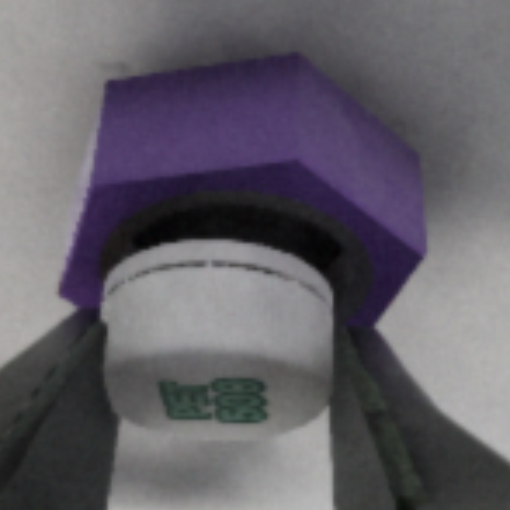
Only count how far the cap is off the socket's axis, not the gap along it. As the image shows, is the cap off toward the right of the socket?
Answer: No
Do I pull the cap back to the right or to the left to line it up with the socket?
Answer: right
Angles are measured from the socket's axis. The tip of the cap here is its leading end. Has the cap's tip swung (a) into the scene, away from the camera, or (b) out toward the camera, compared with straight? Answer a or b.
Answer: b
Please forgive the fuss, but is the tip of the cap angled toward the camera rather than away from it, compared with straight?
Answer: Yes
